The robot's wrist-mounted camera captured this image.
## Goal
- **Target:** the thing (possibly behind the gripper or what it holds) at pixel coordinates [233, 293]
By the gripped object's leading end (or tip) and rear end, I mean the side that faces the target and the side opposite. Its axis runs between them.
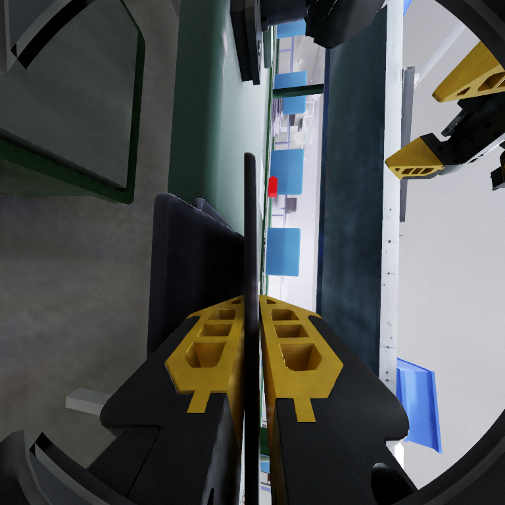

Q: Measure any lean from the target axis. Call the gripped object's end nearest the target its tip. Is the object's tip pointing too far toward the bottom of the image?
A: Yes

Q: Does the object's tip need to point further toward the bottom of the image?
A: No

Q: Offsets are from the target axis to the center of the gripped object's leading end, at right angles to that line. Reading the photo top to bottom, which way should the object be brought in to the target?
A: Toward the bottom

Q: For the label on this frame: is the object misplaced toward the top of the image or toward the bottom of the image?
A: Top

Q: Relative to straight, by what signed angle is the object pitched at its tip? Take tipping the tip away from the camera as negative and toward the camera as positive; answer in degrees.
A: +7°

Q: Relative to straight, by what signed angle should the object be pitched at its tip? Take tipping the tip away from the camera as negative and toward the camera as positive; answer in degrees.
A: -7°
